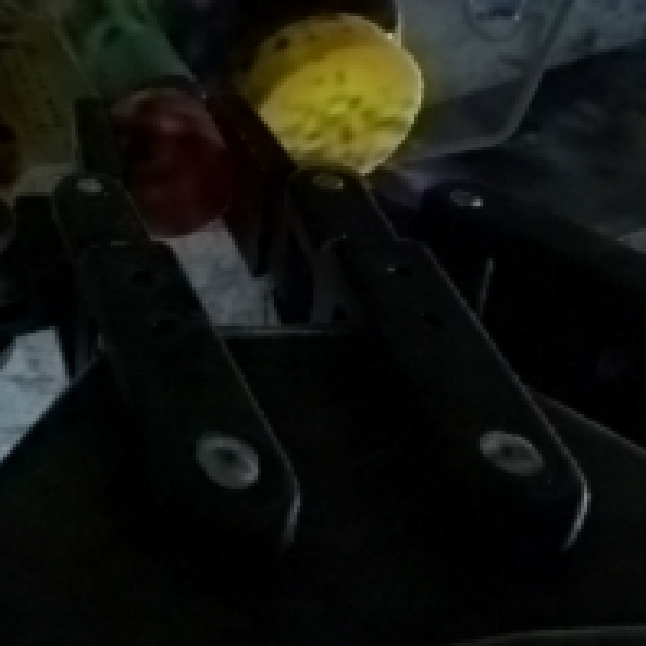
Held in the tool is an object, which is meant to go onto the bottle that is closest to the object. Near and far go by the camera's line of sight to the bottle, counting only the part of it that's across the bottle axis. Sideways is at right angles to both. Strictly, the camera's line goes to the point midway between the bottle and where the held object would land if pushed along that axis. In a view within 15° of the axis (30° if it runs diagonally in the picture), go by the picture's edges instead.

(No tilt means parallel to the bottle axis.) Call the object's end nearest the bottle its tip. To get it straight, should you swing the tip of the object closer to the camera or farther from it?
closer

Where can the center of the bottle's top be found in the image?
(161, 114)

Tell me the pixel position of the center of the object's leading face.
(155, 139)

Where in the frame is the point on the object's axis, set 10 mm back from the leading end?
(164, 165)

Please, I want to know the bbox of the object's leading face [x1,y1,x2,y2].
[97, 87, 213, 188]

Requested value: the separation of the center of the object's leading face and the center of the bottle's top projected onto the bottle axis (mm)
8.9 mm

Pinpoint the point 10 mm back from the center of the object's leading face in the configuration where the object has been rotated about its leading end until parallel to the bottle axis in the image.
(173, 170)

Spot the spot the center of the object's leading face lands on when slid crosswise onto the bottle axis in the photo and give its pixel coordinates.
(177, 139)

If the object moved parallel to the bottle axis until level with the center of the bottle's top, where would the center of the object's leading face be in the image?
(140, 115)
